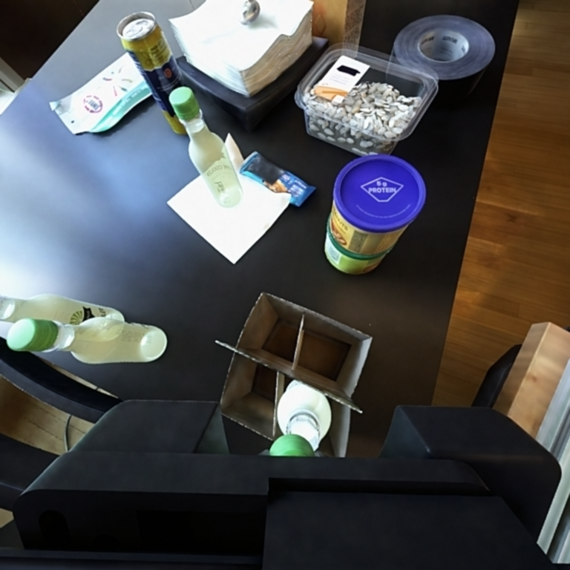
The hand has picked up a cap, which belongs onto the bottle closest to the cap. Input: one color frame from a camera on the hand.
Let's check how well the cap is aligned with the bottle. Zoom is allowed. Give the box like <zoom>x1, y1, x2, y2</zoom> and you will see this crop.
<zoom>250, 400, 360, 510</zoom>
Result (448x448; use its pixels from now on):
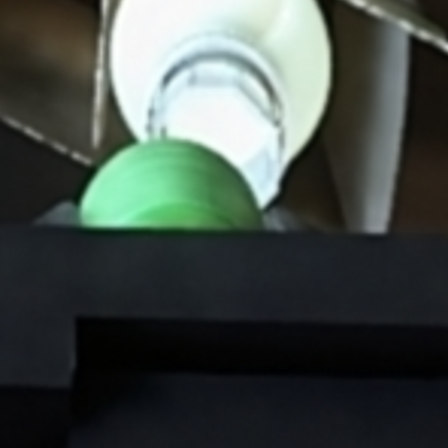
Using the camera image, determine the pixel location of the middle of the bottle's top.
[213, 157]
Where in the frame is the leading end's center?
[170, 240]
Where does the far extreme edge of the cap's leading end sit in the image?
[157, 346]
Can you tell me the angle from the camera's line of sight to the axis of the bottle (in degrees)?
16°
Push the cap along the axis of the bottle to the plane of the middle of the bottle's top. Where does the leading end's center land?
[177, 193]
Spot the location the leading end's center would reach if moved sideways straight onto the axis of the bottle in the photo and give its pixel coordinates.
[211, 200]
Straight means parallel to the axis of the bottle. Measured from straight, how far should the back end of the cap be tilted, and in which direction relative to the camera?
6°, toward the camera
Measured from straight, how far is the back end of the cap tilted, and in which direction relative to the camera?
6°, away from the camera
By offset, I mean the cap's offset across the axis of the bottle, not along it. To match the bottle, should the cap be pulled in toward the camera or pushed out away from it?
Pulled in
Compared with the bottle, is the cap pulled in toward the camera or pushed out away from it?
Pushed out
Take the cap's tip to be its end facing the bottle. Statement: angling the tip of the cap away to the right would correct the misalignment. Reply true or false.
true
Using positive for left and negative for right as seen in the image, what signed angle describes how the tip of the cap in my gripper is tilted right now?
7°
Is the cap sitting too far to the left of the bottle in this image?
Yes
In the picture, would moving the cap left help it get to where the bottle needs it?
No
